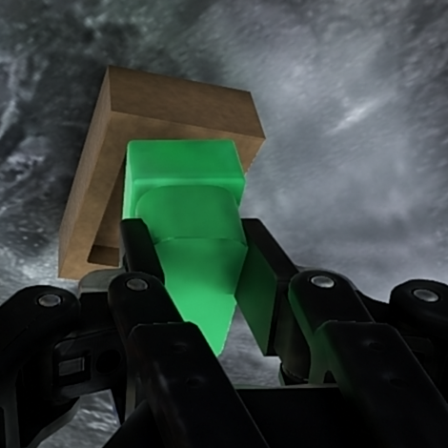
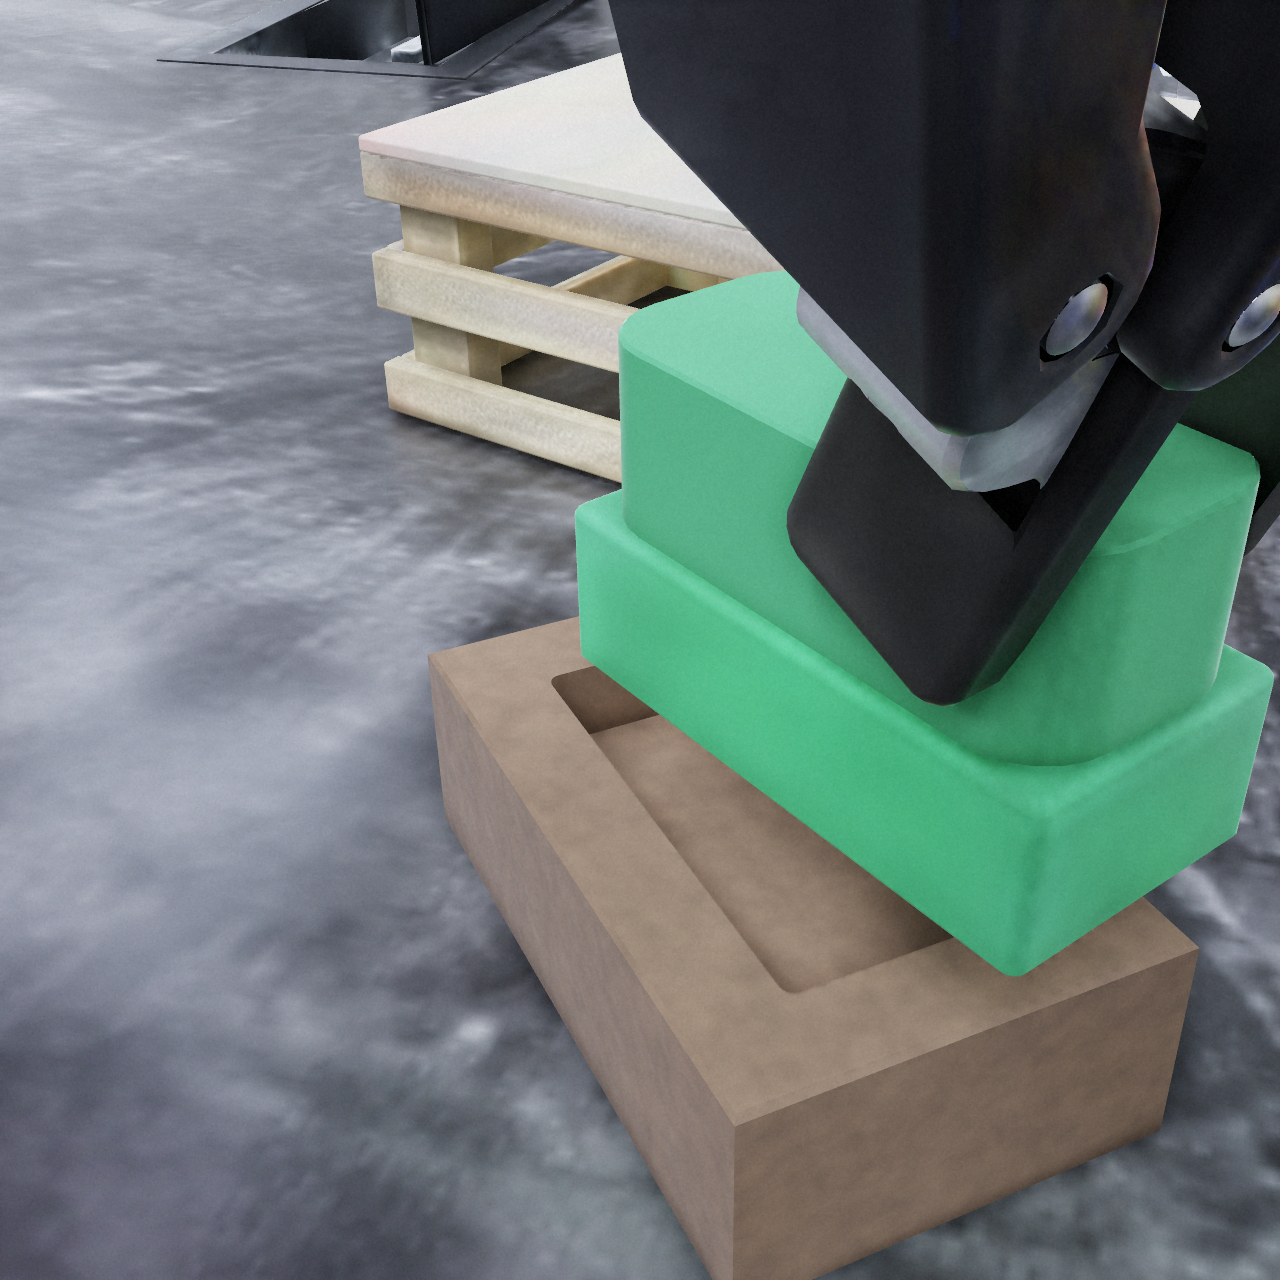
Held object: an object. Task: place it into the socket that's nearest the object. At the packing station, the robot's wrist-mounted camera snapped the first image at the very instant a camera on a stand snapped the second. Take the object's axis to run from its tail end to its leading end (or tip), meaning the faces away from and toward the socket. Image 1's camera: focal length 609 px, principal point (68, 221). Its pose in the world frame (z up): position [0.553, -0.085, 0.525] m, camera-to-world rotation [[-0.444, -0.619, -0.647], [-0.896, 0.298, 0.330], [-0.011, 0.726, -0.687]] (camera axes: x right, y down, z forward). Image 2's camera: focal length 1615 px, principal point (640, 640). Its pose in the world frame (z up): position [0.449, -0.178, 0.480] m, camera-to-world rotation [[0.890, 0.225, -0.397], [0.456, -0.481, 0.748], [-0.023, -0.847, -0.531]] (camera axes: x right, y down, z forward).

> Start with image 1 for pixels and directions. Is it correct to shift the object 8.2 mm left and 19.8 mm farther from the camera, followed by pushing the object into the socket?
Not yet. Roll the object 13 degrees clockwise, as seen from its tail end. Then make that move, and guide it straight in.
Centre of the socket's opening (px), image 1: (146, 216)
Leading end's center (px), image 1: (170, 215)
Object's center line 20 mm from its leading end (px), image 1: (177, 261)
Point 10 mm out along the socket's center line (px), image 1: (148, 235)
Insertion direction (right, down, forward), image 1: [0.01, -0.73, 0.69]
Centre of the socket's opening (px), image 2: (775, 778)
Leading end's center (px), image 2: (882, 734)
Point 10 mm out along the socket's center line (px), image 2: (777, 708)
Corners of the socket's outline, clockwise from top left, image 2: (546, 678), (766, 619), (1054, 901), (786, 997)
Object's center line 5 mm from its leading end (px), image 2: (885, 694)
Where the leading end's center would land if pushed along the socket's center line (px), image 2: (871, 885)
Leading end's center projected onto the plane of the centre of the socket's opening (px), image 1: (164, 175)
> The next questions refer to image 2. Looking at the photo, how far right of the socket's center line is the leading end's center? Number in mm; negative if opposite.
11.4
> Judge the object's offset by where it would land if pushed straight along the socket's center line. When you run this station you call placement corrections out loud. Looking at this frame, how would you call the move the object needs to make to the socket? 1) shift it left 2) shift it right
1
